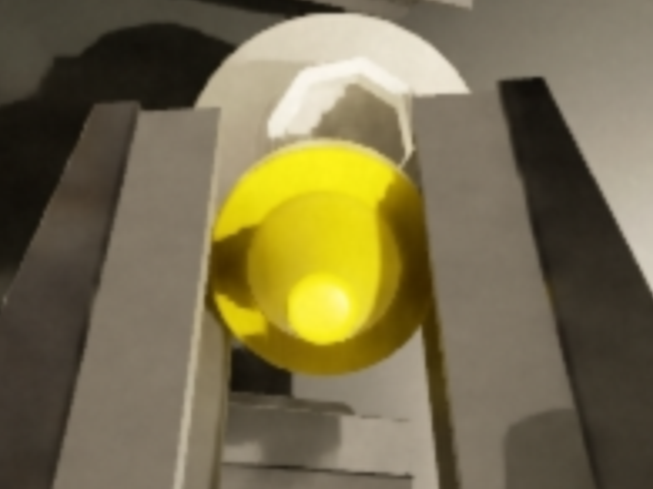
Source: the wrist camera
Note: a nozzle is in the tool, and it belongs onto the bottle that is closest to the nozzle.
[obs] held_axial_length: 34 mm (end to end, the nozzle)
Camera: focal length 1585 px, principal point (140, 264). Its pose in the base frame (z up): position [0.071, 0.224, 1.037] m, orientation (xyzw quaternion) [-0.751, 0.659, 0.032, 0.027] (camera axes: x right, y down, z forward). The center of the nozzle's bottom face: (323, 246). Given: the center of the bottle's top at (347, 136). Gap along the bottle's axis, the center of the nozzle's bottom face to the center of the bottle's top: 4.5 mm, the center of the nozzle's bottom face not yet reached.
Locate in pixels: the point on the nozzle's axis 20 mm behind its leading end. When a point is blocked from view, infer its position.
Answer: (322, 279)

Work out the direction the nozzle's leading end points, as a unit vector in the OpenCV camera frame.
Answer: [0.12, -0.15, 0.98]

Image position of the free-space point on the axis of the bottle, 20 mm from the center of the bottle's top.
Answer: (359, 118)

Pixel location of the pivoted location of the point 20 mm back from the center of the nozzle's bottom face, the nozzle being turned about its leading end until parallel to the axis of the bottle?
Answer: (331, 243)

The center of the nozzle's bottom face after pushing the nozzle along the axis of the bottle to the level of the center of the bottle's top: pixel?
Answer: (322, 246)

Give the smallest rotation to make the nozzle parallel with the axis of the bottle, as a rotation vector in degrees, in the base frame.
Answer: [1, 8, 0]

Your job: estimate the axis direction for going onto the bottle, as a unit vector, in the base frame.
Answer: [0.00, 0.00, -1.00]

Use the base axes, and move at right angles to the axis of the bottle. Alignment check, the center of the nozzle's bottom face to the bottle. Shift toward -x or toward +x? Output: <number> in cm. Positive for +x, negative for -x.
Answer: 1.07

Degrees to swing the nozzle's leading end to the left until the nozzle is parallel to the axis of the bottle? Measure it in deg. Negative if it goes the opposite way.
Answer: 2.0

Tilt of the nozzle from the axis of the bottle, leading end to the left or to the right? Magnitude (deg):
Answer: 2.0° right

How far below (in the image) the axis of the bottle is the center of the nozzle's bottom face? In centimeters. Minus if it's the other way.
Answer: 1.05

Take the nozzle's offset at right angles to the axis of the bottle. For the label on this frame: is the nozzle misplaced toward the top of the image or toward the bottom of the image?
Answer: Bottom

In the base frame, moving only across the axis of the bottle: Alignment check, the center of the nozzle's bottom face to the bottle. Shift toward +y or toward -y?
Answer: -y

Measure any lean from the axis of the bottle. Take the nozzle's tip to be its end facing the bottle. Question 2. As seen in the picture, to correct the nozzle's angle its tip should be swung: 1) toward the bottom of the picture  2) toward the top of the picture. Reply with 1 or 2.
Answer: 1

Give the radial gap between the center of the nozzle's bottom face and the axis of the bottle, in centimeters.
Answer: 1.07
